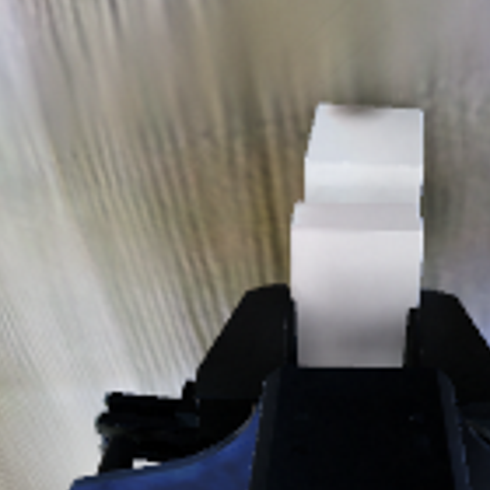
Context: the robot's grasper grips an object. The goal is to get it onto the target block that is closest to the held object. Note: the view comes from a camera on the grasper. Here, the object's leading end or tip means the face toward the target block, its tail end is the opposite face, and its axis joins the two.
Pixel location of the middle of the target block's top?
(359, 254)

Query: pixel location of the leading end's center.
(353, 306)

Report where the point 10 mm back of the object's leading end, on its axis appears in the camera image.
(353, 328)

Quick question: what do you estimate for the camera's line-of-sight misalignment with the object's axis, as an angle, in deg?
33.3

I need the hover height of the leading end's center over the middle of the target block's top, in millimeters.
19.8

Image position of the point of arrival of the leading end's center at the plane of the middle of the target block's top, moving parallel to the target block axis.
(358, 254)

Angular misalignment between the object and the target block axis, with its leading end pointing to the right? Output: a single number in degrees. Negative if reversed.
-3.3

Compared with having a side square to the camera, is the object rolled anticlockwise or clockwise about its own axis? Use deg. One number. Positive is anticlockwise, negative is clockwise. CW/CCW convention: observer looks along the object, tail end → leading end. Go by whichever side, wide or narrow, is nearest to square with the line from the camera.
-1.6

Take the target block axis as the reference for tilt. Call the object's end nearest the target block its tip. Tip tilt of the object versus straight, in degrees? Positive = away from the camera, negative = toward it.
+12.4°

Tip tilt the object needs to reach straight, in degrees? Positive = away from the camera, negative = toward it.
-12.4°

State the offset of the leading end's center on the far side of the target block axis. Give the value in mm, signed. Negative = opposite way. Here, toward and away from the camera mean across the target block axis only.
0.2

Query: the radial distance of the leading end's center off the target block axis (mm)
0.2
